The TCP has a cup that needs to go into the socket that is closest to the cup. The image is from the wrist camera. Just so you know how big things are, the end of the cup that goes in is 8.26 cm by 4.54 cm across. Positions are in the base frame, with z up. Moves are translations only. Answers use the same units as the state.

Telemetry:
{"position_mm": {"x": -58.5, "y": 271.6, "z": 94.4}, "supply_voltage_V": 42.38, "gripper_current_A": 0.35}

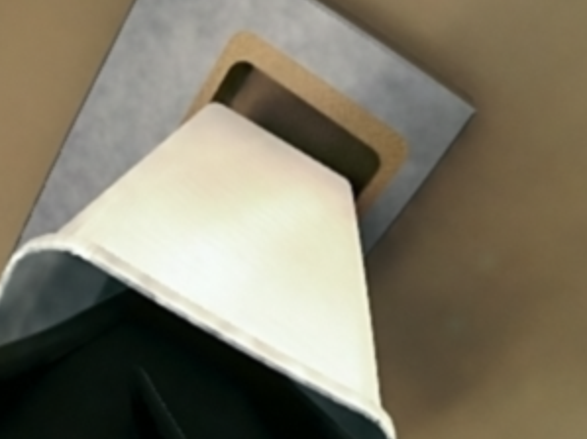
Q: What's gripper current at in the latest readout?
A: 0.35 A

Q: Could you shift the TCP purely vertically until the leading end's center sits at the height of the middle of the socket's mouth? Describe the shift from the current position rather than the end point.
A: {"x": 0.0, "y": 0.0, "z": -7.6}

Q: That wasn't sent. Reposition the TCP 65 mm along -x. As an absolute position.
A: {"x": -123.5, "y": 271.6, "z": 94.4}
